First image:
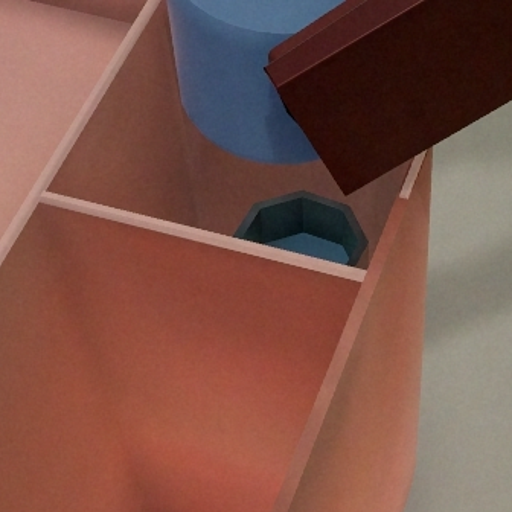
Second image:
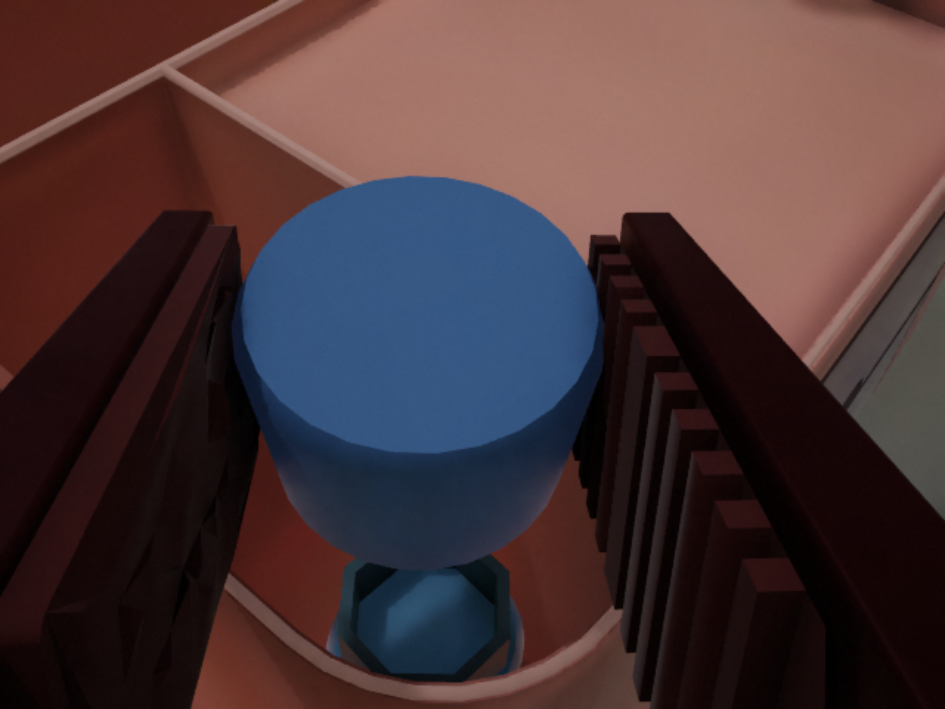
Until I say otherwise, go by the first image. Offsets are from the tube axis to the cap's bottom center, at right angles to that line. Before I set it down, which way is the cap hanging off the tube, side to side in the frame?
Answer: Left

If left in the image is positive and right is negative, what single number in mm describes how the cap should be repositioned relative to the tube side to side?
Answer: -1.7 mm

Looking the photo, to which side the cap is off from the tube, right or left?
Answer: Left

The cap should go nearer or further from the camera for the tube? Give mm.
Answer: Further, 0.8 mm.

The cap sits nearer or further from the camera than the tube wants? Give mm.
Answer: Nearer, 0.8 mm.

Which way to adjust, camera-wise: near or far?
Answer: Far.

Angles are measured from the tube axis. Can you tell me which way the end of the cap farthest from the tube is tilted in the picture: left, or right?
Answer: Right

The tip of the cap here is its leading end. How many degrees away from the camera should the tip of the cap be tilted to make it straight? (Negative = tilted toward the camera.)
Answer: 2.2°
